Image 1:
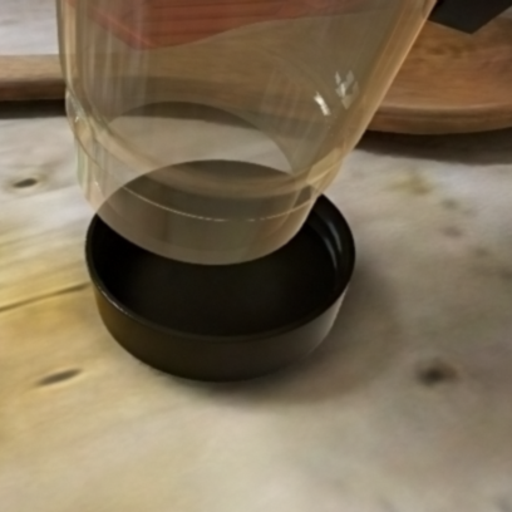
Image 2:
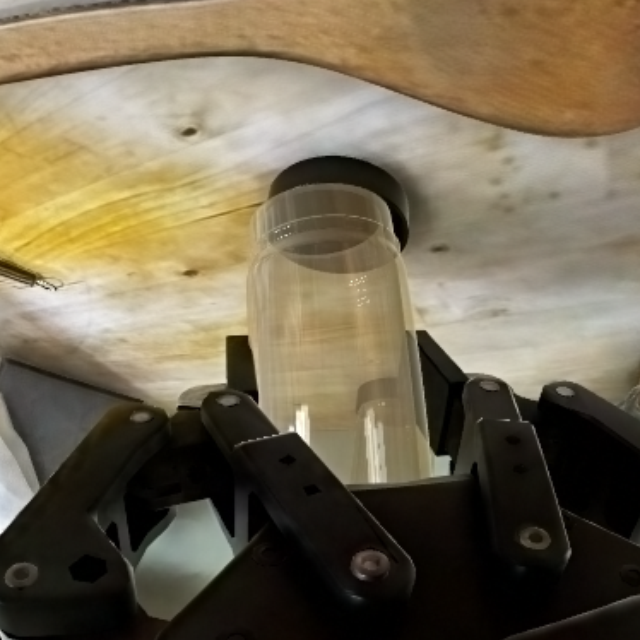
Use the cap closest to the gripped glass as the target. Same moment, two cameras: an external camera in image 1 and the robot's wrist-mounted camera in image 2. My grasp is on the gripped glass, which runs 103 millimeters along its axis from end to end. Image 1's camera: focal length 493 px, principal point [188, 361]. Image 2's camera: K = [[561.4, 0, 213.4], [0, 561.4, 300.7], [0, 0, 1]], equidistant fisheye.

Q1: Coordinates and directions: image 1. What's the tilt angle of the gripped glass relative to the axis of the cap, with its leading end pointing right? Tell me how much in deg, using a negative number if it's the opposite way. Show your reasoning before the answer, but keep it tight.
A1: Leading end at [196, 169]
20 mm back along its center line: [221, 65]
If it were straight, that would be at [198, 53]
The difference has a component of 23.4 px right
At about 6.52 px/mm, that's 23.4 / 6.52 = 3.6 mm
Its back end leans asin(3.6 / 20) = 10° that way, so its leading end points left
Final answer: -10
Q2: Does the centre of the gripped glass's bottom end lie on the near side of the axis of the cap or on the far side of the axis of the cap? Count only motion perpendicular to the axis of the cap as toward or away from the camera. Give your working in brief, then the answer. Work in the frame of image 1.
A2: Image 1: leading end at [196, 169], cap at [219, 236]
Image 2: leading end at [320, 224], cap at [335, 232]
Let g be the gap along the axis, d the offset away from image 1's camera, and s the offset to the right in image 1
s ≈ -4.5 mm
In image 1 it looks 11.9 mm out along the axis: 0.76 g + 0.65 d + 0.02 s = 11.9
In image 2 it looks -2.0 mm out along the axis: 0.79 g - 0.61 d - 0.03 s = -2.0
Solving: g = 6.1 mm, d = 11.4 mm
Final answer: Far side
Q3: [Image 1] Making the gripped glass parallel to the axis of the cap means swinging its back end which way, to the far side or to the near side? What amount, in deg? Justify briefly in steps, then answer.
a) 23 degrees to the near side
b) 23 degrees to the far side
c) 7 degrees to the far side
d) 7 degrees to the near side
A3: If it were straight, the gripped glass would be seen about 57° from end-on
It's seen about 50° from end-on
Its back end leans 57 - 50 = 7° to the near side, so its leading end points to the far side
Final answer: c
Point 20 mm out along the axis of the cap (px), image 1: [225, 132]
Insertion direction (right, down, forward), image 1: [0.01, 0.58, 0.81]
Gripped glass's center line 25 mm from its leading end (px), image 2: [328, 297]
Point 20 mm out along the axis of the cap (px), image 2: [330, 282]
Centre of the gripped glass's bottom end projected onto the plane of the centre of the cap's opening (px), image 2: [321, 210]
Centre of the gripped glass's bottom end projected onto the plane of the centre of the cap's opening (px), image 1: [196, 197]
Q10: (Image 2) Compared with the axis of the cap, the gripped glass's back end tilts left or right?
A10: Right
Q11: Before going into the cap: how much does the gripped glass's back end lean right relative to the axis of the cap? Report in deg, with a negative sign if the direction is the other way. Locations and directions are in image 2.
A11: +11
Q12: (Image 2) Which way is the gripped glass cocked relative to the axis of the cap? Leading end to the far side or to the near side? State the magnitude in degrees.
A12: 7 degrees to the near side
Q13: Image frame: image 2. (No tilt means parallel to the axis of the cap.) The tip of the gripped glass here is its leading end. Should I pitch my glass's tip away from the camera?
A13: Yes.
